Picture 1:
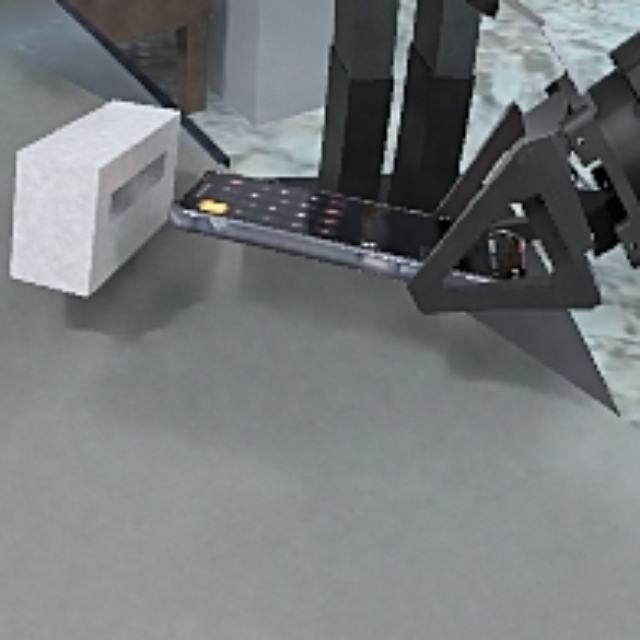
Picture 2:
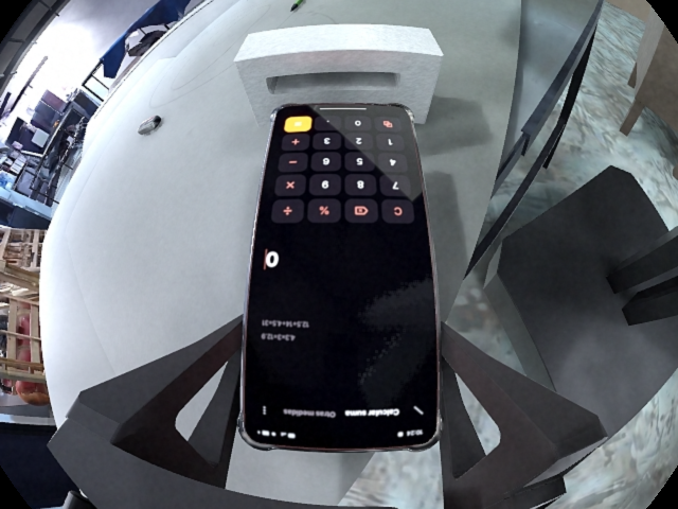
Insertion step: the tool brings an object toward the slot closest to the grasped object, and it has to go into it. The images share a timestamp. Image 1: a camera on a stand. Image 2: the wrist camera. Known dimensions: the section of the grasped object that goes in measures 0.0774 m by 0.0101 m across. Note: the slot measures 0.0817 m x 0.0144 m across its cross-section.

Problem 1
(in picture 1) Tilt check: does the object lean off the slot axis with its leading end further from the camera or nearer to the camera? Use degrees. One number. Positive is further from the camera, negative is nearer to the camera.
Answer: 0
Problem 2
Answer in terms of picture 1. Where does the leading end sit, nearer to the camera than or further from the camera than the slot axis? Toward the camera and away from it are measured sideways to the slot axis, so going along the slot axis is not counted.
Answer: further
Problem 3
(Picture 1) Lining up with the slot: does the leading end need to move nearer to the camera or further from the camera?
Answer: nearer
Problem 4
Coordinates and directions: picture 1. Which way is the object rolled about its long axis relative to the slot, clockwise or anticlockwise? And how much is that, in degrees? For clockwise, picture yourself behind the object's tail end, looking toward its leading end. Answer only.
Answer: 1° clockwise
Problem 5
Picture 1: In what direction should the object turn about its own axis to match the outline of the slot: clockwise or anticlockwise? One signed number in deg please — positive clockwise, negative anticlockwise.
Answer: -1
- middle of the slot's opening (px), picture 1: [139, 184]
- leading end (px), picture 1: [187, 194]
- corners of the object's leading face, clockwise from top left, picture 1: [167, 203], [206, 168], [204, 187], [165, 224]
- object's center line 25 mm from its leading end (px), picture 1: [237, 205]
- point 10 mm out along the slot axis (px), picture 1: [159, 188]
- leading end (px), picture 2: [342, 106]
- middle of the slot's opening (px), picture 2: [333, 81]
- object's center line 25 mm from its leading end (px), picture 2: [342, 137]
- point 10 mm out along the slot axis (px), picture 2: [332, 90]
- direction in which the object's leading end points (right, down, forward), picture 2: [0.01, -0.95, 0.33]
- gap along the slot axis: 2.27 cm
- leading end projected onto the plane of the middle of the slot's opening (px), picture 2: [342, 83]
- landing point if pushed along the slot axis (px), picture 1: [142, 185]
